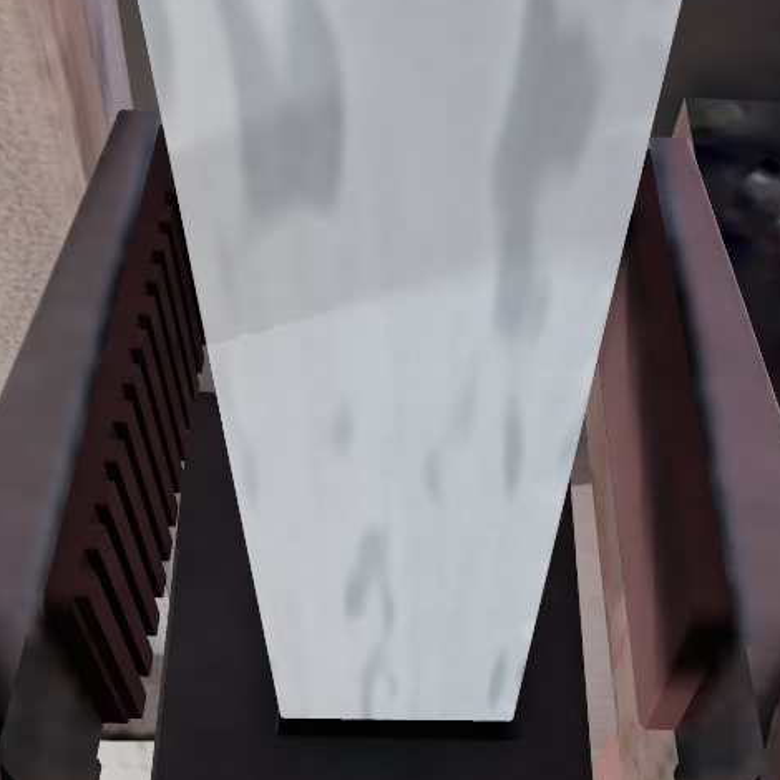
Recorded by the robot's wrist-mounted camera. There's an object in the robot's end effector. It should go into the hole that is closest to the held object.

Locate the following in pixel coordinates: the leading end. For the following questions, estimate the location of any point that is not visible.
(398,672)
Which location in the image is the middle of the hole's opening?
(400,679)
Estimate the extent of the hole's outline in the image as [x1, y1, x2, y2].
[275, 619, 520, 740]
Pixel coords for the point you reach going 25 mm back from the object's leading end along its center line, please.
(400,604)
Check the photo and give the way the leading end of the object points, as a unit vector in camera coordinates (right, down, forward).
[-0.07, 0.53, 0.84]
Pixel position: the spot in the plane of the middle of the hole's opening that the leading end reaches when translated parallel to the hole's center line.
(396,680)
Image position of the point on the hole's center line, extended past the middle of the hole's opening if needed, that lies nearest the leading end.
(402,672)
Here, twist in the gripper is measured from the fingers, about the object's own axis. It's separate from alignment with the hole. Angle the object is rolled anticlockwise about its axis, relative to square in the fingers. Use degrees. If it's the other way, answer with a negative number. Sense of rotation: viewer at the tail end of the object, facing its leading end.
0
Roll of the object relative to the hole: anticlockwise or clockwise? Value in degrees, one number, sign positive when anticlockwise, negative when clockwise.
-1
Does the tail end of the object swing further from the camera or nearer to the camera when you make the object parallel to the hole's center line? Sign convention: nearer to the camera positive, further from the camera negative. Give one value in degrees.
6
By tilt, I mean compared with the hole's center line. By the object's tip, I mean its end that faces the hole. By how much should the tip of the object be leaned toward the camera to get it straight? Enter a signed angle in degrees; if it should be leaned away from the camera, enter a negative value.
-6°
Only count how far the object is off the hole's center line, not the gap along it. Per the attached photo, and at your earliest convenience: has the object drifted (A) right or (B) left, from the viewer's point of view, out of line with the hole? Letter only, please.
B
